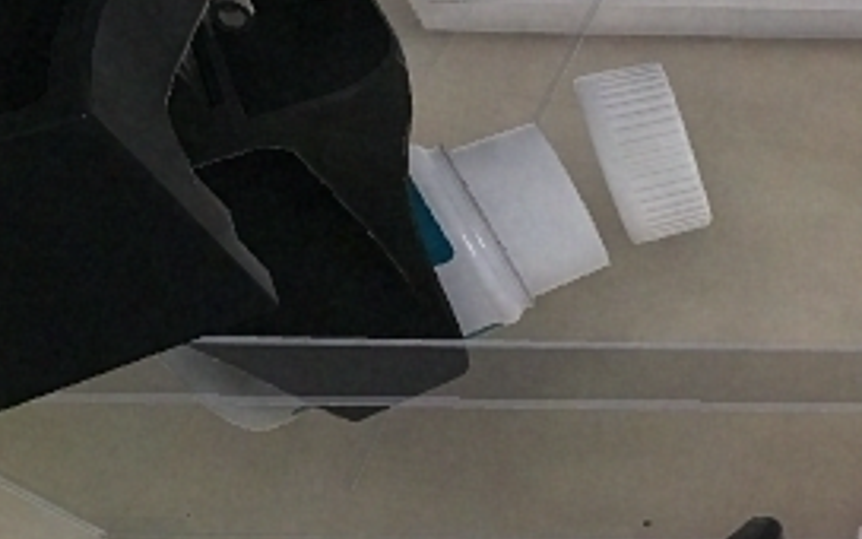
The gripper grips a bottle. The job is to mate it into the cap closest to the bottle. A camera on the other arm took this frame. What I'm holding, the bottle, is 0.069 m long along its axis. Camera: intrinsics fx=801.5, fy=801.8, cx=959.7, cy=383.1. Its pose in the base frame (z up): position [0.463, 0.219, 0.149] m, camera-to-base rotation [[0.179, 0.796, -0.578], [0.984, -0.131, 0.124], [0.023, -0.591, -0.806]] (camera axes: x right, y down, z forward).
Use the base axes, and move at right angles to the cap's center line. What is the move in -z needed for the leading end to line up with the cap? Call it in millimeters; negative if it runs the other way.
1.7
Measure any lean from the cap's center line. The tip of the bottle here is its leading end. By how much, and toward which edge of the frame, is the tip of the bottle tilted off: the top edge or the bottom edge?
7° toward the top edge
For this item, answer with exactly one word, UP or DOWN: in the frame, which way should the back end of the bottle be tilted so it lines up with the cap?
UP
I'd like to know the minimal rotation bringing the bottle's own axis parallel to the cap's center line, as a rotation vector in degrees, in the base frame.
[0, 0, -13]
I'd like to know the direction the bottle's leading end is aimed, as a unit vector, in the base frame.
[-0.45, 0.90, 0.00]
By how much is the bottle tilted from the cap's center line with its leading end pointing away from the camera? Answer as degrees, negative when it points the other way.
11
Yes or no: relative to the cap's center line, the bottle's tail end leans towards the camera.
yes
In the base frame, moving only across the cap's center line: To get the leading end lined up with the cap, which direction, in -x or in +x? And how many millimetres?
-x, 9.8 mm
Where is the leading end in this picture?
[571, 196]
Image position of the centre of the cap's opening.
[605, 164]
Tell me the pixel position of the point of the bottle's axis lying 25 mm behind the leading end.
[446, 244]
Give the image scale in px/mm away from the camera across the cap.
0.3
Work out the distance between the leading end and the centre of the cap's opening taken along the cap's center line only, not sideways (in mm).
8.0 mm
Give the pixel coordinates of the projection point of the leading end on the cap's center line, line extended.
[567, 173]
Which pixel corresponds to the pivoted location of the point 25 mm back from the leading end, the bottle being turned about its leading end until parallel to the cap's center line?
[441, 227]
